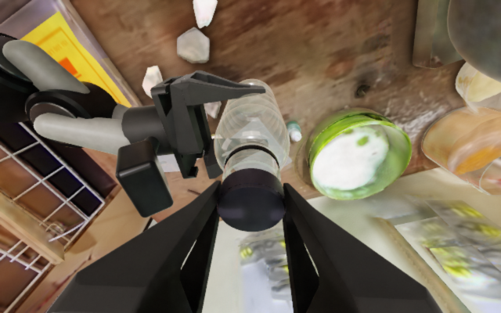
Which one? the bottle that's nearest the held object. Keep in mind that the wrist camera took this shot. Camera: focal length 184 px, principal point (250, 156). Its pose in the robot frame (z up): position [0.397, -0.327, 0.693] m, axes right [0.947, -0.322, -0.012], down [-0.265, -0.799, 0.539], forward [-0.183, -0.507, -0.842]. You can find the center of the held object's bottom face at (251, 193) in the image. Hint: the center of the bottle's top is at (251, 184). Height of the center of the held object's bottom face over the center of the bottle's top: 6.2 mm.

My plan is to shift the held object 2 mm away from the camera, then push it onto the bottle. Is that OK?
No. That move goes the wrong way. Shift the held object 2 mm toward the camera. Then guide it straight on.
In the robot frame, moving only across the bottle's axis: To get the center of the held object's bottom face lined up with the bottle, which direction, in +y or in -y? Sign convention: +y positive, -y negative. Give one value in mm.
+2
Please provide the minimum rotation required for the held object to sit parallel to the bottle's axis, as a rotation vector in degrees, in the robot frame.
[0, 1, 0]
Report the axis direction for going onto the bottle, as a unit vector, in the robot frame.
[0.00, 0.00, -1.00]
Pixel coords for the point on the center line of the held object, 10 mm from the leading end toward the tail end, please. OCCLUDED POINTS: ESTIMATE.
(251, 206)
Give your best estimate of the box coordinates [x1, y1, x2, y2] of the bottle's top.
[222, 160, 280, 204]
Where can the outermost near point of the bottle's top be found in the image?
(251, 160)
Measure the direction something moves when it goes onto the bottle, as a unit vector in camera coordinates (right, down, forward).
[0.01, -0.54, 0.84]
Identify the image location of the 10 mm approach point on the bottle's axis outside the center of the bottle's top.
(251, 195)
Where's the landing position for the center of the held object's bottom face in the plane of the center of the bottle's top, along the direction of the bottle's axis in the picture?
(251, 186)
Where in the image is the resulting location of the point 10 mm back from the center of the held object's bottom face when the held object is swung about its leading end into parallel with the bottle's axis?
(251, 206)
